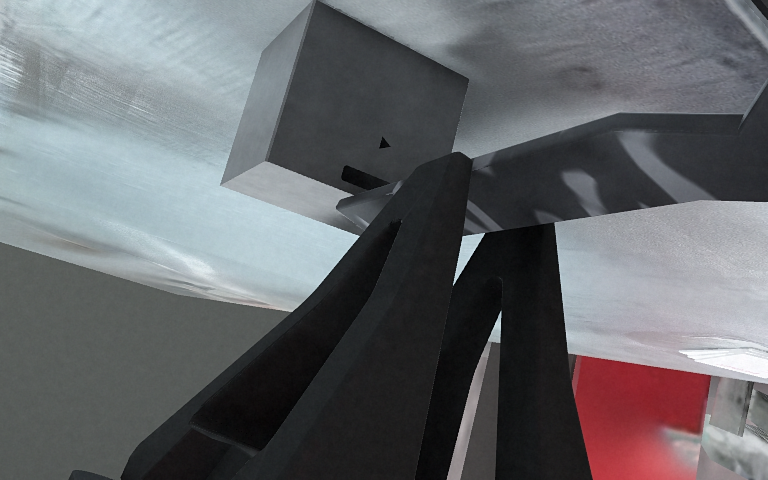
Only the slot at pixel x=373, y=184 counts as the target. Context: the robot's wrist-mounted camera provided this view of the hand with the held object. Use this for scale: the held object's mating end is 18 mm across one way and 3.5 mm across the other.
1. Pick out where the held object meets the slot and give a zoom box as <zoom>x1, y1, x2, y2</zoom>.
<zoom>230, 60, 500, 330</zoom>
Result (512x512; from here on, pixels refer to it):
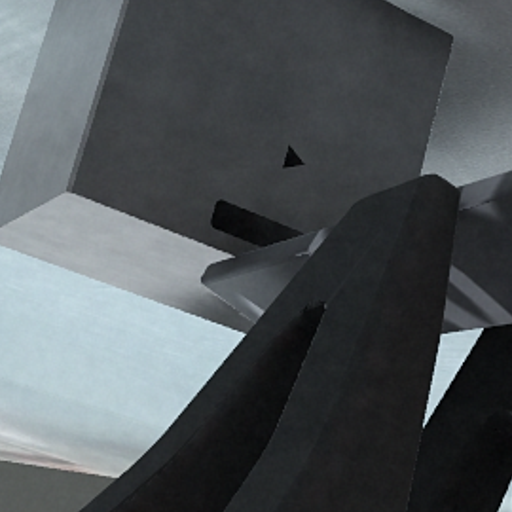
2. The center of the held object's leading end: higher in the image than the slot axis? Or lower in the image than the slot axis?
Lower
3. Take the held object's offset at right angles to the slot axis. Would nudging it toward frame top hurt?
No
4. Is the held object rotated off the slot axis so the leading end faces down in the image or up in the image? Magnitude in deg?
Down, 1 degree
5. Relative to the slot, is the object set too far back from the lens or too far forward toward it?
Too far forward toward the lens, 8.0 mm.
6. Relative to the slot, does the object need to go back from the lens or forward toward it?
Back from the lens, 8.0 mm.
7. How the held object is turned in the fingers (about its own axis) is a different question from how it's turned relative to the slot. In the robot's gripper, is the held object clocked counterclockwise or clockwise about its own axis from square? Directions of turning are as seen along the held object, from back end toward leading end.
Clockwise
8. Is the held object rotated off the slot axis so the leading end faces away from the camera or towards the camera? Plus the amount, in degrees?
0 degrees
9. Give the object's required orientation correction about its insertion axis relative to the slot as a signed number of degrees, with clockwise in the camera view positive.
-16°
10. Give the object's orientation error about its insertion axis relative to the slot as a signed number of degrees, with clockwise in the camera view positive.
16°
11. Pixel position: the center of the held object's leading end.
(256, 310)
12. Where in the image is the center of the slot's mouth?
(271, 235)
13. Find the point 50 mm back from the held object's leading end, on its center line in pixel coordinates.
(476, 260)
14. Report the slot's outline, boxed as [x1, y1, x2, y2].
[209, 197, 331, 272]
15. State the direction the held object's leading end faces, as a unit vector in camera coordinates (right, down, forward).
[-0.46, 0.08, 0.88]
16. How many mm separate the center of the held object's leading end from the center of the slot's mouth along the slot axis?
5.5 mm
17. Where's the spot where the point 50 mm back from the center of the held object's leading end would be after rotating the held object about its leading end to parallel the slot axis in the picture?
(479, 266)
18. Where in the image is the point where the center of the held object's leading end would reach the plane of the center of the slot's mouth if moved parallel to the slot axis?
(238, 313)
